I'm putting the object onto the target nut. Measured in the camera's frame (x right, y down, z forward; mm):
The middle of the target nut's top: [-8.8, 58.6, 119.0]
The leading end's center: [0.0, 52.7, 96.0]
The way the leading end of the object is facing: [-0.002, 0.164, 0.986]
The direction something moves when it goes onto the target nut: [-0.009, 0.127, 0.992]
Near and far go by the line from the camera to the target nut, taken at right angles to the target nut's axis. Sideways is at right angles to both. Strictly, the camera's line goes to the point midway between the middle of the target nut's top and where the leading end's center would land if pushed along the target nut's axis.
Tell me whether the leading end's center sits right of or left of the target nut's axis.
Right

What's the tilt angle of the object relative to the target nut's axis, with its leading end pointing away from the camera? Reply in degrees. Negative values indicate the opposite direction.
2

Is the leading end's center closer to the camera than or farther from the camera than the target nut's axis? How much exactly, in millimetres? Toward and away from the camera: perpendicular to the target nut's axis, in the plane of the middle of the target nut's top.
4 mm closer

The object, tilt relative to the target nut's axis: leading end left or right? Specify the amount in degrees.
1° right
